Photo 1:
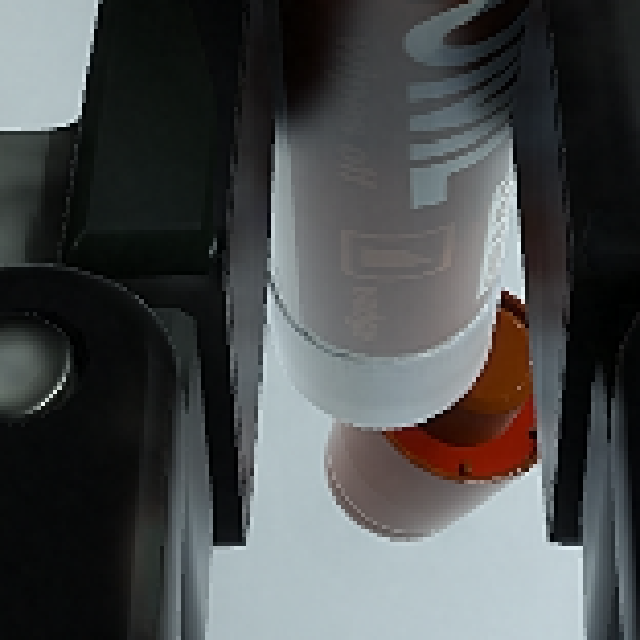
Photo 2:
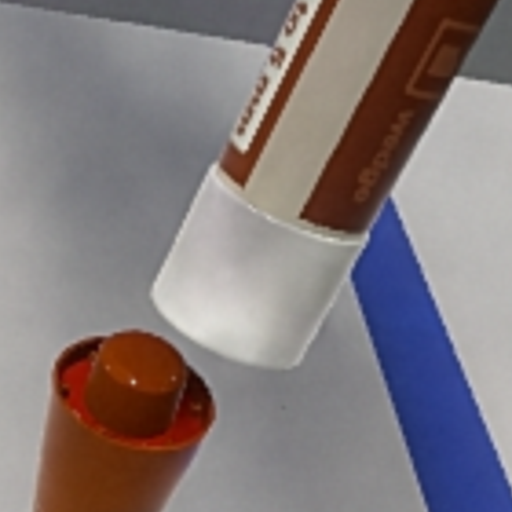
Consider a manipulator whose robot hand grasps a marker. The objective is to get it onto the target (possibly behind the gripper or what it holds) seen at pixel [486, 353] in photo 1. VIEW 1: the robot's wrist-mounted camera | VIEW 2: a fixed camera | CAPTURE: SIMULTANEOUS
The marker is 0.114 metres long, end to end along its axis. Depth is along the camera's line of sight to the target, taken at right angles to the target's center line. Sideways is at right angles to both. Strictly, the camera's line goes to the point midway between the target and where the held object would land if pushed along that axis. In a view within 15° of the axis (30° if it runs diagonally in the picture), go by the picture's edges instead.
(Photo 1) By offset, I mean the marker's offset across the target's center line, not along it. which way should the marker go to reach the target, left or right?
right
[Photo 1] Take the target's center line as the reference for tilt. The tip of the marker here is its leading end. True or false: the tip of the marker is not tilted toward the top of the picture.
False
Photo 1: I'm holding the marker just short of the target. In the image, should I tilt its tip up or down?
Down
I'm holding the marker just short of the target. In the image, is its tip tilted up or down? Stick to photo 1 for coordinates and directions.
Up
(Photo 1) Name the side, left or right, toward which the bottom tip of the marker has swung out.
right
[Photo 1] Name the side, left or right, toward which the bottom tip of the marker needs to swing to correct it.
left
